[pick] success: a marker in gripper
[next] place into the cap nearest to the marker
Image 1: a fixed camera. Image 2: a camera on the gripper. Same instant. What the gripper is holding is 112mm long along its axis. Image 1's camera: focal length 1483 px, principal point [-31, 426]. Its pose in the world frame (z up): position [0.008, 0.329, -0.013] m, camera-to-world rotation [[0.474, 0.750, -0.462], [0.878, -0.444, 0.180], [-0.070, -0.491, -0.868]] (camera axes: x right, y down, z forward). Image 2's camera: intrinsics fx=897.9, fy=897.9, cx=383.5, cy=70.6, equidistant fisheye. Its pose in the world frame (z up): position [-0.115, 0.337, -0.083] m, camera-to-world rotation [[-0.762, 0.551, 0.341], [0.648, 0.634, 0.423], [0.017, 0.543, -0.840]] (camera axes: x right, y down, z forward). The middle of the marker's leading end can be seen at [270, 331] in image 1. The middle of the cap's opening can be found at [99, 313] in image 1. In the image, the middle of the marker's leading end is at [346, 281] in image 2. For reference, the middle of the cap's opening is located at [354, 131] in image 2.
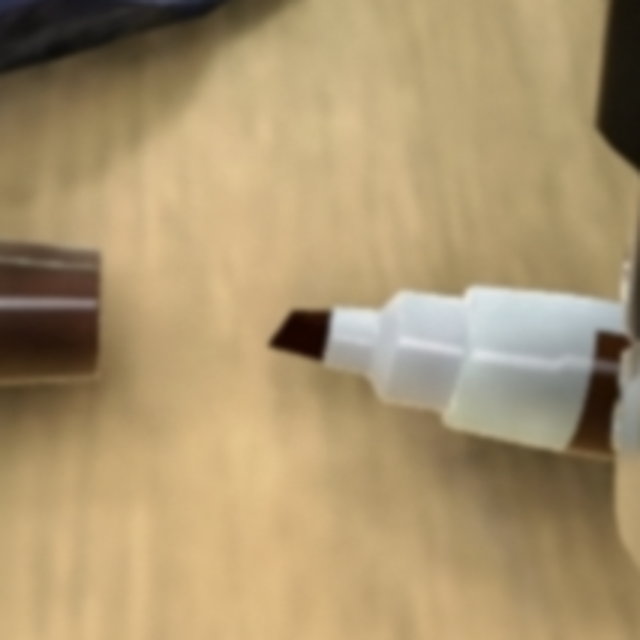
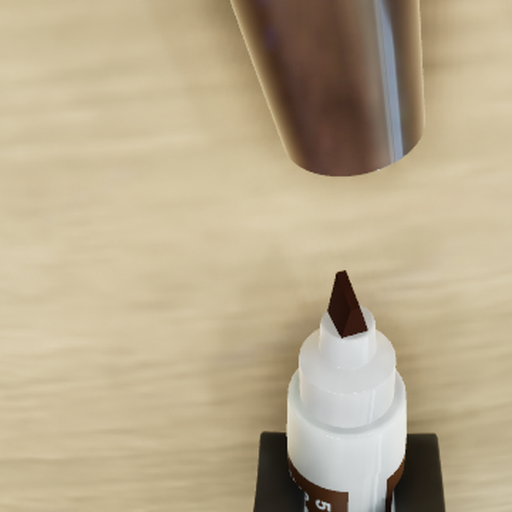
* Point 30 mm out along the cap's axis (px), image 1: [357, 318]
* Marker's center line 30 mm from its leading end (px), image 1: [544, 373]
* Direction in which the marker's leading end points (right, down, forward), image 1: [-0.97, -0.17, 0.19]
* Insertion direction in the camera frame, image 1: [-1.00, -0.03, 0.09]
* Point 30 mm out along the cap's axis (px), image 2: [392, 315]
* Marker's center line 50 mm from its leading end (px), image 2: [344, 498]
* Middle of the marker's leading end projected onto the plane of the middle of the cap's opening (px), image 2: [315, 154]
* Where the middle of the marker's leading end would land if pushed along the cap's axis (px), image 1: [98, 327]
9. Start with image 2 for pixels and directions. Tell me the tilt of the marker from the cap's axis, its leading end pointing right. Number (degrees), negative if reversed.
10.4
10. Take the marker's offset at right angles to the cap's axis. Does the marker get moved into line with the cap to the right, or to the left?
right
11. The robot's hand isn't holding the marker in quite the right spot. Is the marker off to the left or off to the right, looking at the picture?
It's off to the left.
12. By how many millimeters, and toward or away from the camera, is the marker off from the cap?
2.5 mm toward the camera.
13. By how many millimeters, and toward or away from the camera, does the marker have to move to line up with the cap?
2.5 mm away from the camera.
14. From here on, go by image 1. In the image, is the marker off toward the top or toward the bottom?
Bottom
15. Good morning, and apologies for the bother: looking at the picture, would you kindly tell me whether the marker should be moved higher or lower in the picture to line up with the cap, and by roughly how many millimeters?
Higher, by 1.6 mm
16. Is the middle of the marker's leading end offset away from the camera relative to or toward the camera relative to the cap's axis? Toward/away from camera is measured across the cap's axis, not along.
Toward
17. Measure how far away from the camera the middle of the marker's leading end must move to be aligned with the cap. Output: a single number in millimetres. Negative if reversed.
5.0
